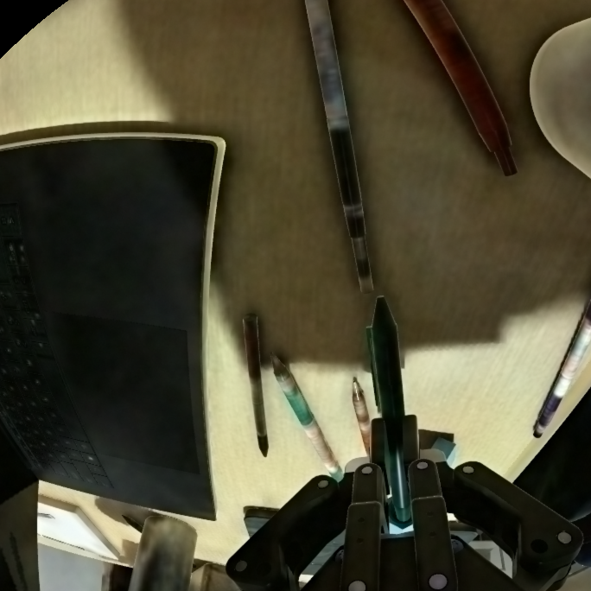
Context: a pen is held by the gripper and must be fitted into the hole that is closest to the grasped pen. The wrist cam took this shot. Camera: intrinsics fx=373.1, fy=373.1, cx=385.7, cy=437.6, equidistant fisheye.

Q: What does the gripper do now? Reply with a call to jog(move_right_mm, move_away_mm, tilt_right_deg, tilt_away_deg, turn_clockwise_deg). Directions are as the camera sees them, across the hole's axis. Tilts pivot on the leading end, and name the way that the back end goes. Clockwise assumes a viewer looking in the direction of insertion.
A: jog(0.0, 6.1, 0, -17, 0)
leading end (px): (403, 516)
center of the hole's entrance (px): (403, 509)
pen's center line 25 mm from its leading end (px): (400, 488)
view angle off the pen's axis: 42°
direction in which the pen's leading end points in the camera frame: [0.10, 0.81, 0.58]
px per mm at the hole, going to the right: 1.5
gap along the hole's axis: 3 mm
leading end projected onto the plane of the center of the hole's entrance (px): (403, 518)
